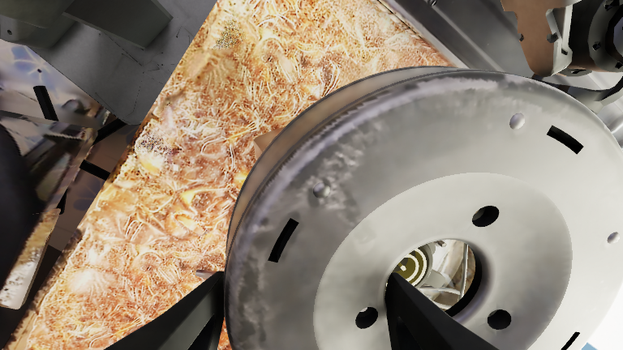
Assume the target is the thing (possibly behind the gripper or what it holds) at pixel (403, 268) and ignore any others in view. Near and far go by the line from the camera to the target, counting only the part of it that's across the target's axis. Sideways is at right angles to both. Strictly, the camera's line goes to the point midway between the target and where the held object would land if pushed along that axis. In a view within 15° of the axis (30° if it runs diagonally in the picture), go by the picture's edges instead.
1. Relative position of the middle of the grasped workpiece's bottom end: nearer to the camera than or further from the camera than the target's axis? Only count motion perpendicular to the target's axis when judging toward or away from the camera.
Nearer

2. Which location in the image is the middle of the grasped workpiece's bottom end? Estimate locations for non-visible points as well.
(408, 253)

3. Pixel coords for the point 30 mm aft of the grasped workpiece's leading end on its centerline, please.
(448, 302)

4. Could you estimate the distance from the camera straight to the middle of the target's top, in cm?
16.8 cm

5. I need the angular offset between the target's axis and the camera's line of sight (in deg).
43°

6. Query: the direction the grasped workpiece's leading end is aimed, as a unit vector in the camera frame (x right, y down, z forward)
[-0.15, -0.32, 0.94]

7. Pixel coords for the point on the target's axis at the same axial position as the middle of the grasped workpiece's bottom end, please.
(422, 289)

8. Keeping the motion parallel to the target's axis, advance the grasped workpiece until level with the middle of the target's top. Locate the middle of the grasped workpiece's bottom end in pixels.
(390, 235)

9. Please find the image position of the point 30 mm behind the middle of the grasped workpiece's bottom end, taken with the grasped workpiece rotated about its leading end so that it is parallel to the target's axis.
(454, 297)
